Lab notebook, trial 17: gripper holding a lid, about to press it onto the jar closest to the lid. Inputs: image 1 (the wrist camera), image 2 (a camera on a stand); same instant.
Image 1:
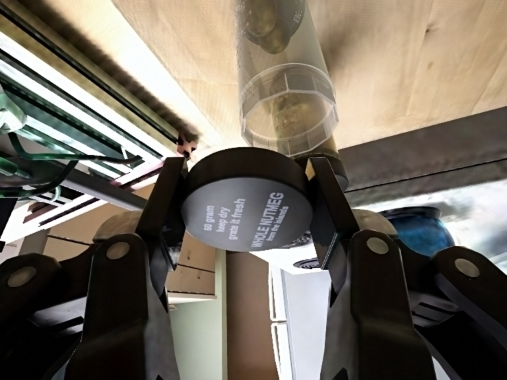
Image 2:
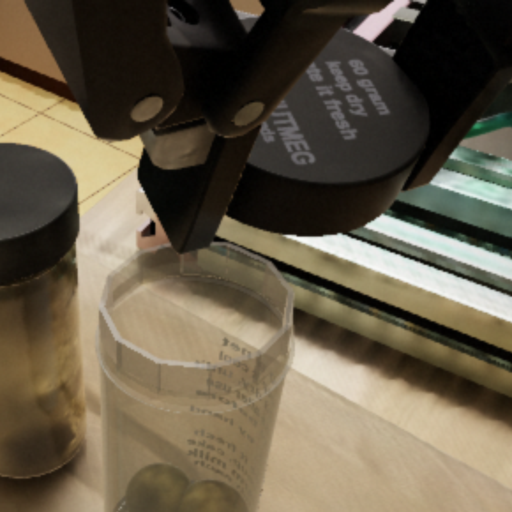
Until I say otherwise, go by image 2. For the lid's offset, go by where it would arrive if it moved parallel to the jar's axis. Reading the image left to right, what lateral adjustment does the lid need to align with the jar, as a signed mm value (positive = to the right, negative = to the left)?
-15.1 mm
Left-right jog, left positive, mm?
15.1 mm
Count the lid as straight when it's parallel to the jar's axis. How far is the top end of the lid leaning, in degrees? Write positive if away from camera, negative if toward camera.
-9°
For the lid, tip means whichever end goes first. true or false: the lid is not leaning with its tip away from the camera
false
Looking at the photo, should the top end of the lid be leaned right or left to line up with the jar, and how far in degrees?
Left, 10°
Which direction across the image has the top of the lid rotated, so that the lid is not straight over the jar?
Right
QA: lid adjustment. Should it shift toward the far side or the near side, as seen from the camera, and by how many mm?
Near side, 14.7 mm
